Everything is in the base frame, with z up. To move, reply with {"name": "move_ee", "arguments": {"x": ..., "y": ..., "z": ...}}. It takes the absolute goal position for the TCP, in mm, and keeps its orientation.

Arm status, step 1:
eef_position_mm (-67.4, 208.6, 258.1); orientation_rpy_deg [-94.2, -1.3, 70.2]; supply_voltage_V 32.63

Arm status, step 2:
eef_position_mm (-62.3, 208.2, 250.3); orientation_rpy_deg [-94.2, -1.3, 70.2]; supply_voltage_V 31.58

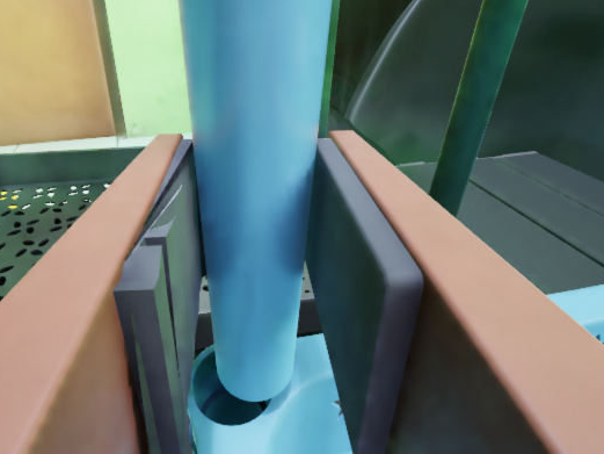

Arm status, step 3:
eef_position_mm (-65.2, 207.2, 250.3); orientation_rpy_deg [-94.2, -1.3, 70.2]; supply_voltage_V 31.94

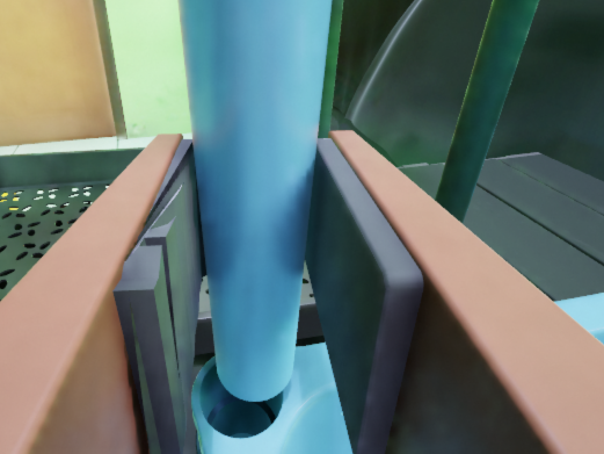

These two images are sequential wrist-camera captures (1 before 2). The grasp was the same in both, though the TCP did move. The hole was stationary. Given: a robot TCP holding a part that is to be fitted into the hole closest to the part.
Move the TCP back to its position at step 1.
{"name": "move_ee", "arguments": {"x": -67.4, "y": 208.6, "z": 258.1}}
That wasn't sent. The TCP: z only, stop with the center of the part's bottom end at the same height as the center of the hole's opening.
{"name": "move_ee", "arguments": {"x": -65.2, "y": 207.2, "z": 244.6}}
